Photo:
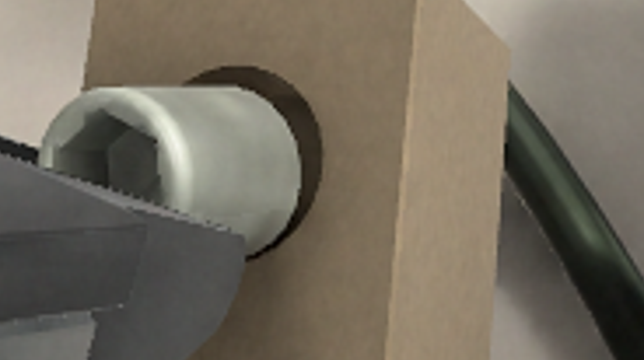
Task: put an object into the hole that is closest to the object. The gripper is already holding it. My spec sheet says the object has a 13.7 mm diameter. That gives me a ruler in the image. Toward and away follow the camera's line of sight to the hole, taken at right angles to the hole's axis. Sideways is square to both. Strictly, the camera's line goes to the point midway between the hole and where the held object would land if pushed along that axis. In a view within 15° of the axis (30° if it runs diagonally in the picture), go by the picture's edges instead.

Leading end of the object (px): (230, 171)
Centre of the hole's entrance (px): (228, 163)
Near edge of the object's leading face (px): (299, 207)
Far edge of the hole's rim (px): (149, 122)
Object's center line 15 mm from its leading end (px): (125, 179)
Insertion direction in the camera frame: [0.40, 0.34, 0.85]
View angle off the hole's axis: 26°
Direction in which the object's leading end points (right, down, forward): [0.53, 0.10, 0.84]
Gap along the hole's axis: 2.3 mm
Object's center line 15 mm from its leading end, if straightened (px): (152, 130)
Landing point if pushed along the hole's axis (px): (241, 176)

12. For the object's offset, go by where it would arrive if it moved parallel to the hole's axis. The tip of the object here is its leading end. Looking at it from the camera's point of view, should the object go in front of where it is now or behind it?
behind

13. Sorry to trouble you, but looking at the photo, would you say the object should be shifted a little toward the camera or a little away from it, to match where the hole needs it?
away

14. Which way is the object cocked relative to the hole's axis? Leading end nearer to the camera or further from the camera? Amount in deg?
Nearer, 1°
